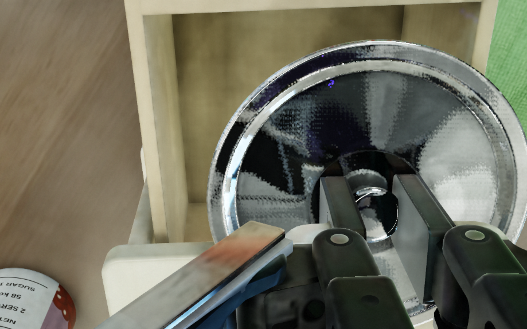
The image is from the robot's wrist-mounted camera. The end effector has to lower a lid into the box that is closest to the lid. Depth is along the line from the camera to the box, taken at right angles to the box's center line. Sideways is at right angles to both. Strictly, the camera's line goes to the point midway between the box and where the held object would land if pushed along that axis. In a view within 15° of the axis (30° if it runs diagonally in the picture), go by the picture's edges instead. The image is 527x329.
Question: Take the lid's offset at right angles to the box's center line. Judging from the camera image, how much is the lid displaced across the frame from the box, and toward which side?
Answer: 15.1 mm toward the right

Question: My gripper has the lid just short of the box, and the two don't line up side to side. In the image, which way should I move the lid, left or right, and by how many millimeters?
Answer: Left, 15.1 mm

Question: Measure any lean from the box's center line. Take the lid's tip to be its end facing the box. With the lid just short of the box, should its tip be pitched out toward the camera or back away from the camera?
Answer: Out toward the camera

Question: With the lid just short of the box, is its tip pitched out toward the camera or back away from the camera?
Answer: Back away from the camera
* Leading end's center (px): (364, 199)
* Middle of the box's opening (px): (306, 173)
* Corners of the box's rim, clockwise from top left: (141, 14), (482, 1), (431, 293), (175, 301)
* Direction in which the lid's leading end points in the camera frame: [0.04, -0.37, 0.93]
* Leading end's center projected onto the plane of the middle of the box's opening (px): (350, 166)
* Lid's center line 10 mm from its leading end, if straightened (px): (371, 217)
